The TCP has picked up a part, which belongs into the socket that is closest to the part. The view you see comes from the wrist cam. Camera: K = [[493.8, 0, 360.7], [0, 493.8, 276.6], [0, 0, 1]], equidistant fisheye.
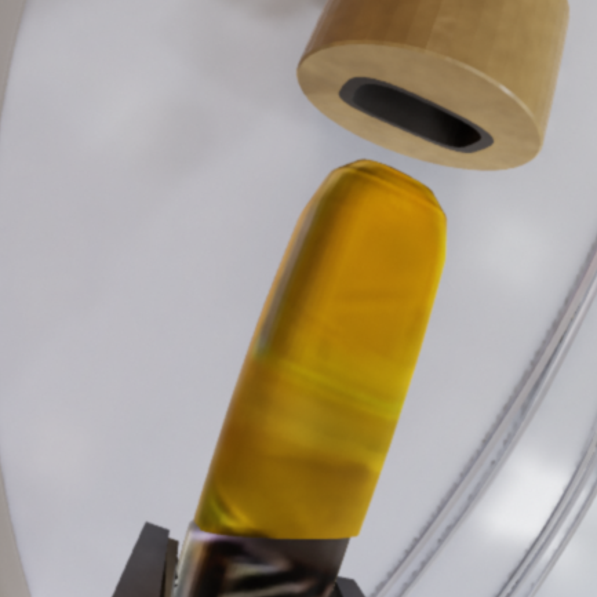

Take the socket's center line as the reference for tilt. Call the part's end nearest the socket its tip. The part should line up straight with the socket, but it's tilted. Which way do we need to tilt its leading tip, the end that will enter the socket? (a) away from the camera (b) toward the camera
b
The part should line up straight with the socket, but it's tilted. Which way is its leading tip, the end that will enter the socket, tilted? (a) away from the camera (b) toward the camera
a
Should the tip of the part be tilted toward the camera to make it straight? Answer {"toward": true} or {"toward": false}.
{"toward": true}
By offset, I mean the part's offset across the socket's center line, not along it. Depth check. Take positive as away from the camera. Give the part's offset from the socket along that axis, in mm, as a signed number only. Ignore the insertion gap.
-10.3
